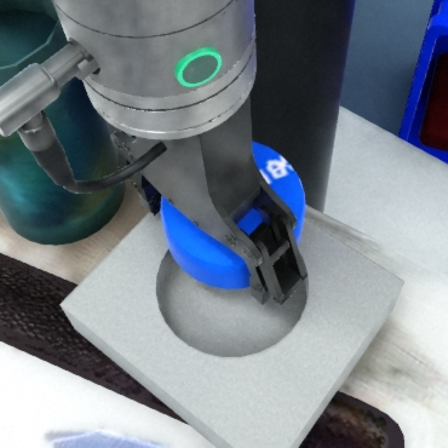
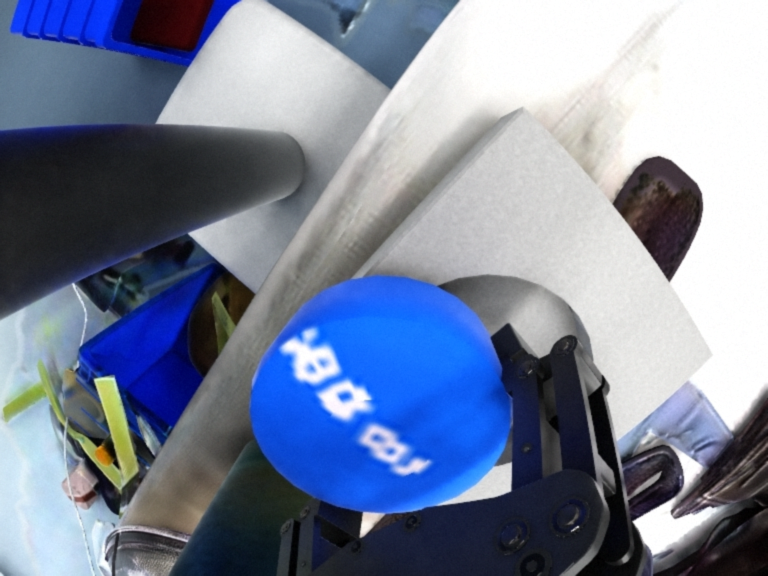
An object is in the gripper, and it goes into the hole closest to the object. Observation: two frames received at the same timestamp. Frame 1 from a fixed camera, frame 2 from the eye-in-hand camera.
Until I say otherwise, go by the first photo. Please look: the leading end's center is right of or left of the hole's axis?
right
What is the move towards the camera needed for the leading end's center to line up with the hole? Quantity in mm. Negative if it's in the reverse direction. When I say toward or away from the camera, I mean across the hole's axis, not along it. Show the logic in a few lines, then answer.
The first photo: leading end at (233, 223), hole at (232, 282)
The second photo: leading end at (385, 382), hole at (482, 386)
Let g be the gap along the axis, d the offset away from the first photo's camera, and s the offset to the right in the first photo
s ≈ 2.9 mm
In the first photo it looks 30.8 mm out along the axis: 0.41 g + 0.91 d - 0.01 s = 30.8
In the second photo it looks -6.5 mm out along the axis: 0.57 g - 0.19 d - 0.8 s = -6.5
Solving: g = 3.4 mm, d = 32.3 mm
Final answer: 32.3
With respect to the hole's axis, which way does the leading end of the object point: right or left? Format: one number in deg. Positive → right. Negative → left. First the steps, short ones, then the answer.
Leading end at (233, 223)
10 mm back along its center line: (232, 215)
If it were straight, that would be at (232, 214)
The difference has a component of 0.3 px left
At about 1.92 px/mm, that's 0.3 / 1.92 = 0.2 mm
Its back end leans asin(0.2 / 10) = 1° that way, so its leading end points right
Final answer: 1
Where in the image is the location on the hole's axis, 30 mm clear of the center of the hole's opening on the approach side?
(229, 255)
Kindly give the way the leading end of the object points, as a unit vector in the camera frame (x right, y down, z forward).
[0.03, 0.51, 0.86]
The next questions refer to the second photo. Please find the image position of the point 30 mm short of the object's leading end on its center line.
(378, 445)
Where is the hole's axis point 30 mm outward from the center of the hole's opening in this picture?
(492, 447)
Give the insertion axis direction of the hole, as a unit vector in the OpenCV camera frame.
[0.12, -0.34, 0.93]
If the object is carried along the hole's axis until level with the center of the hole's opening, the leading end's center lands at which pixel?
(386, 376)
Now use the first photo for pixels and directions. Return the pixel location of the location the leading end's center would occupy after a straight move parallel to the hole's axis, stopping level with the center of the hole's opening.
(233, 226)
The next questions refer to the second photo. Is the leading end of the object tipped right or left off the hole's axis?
left
